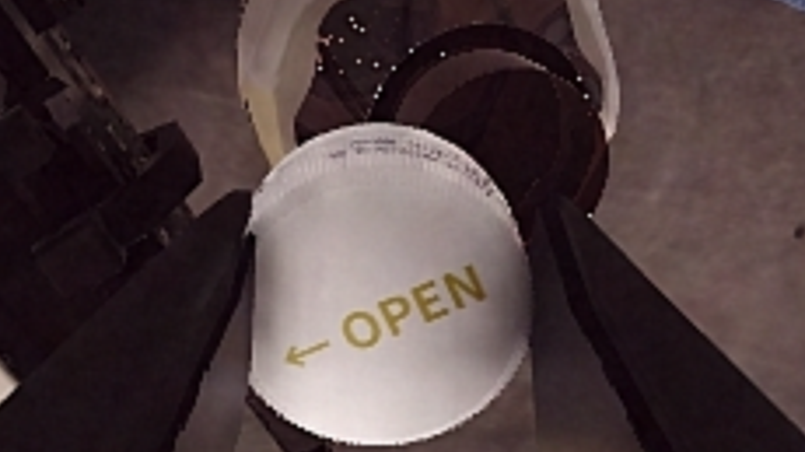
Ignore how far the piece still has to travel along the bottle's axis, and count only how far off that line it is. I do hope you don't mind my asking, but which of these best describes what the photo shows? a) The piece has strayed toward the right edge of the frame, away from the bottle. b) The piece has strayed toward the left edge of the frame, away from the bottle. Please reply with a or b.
b

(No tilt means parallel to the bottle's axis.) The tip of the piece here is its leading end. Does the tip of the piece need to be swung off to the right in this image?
No.

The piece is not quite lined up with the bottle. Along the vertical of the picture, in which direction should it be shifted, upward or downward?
Upward

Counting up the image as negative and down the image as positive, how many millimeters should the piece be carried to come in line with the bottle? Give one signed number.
-7 mm
